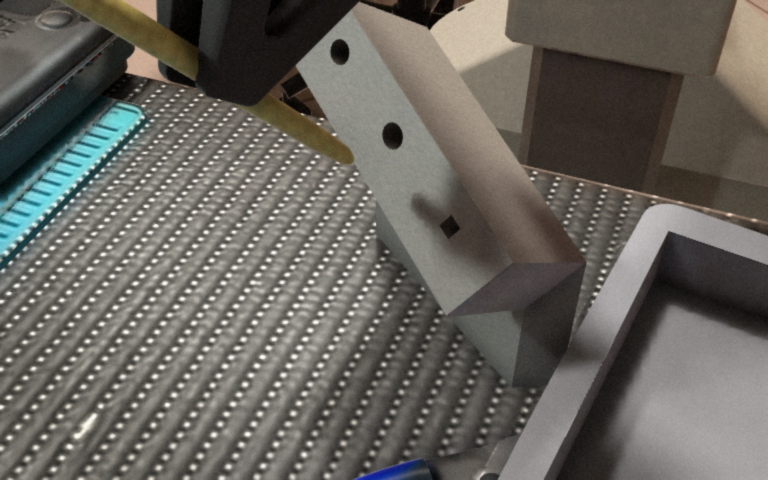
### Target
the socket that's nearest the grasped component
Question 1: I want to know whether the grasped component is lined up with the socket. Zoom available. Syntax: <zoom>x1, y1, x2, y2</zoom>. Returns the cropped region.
<zoom>260, 30, 520, 290</zoom>
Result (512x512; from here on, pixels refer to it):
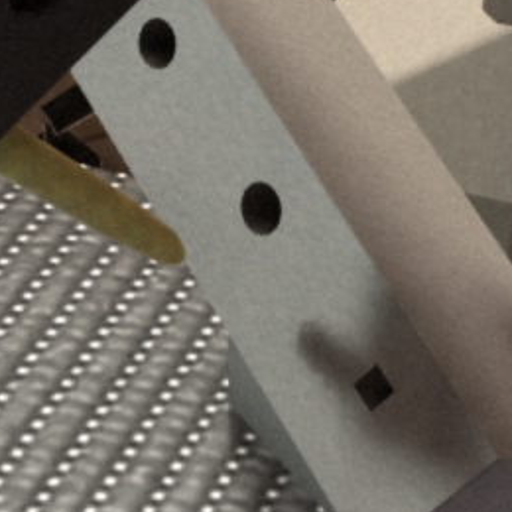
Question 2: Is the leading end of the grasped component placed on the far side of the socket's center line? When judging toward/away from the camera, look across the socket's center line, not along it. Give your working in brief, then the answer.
Leading end at x=176, y=252, socket at x=260, y=208
Gap along the axis ≈ 24.4 mm
Pushed straight in, it lands at x=286, y=268
Its miss has a component of 34.8 px to the near side
Scale that way ≈ 6.2 px/mm
Offset = 34.8 / 6.2 = 5.6 mm
=> no
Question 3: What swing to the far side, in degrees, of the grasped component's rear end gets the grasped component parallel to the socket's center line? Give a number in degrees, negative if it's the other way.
4
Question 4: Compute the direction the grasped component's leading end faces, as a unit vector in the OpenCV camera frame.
[0.45, 0.22, 0.86]
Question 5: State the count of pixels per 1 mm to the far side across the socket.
6.1
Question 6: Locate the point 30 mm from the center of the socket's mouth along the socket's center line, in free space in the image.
x=121, y=182
